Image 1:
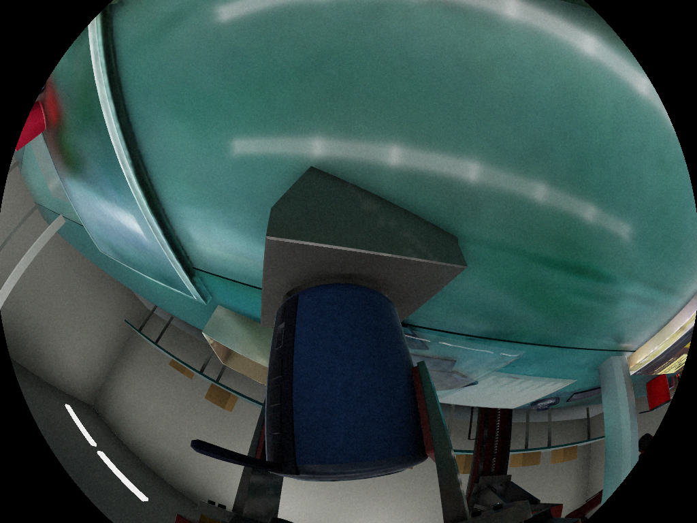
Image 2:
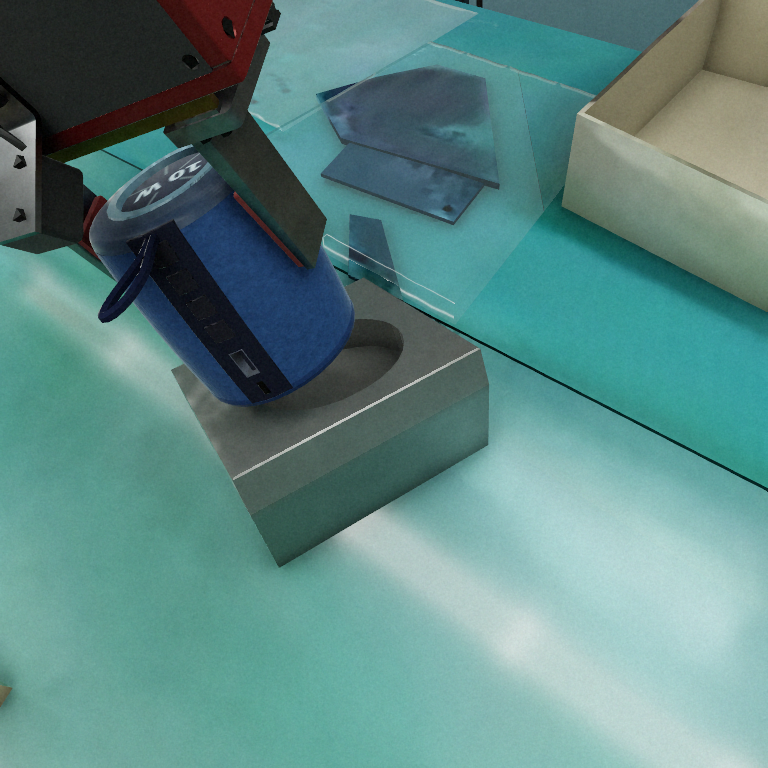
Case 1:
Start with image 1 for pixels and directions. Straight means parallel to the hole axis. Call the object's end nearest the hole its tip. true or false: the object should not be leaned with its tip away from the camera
true
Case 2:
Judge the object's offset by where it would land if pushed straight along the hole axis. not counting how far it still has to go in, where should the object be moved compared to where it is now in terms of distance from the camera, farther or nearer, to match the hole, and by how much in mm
farther, 18.6 mm
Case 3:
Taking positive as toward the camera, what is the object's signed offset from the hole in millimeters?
+18.6 mm
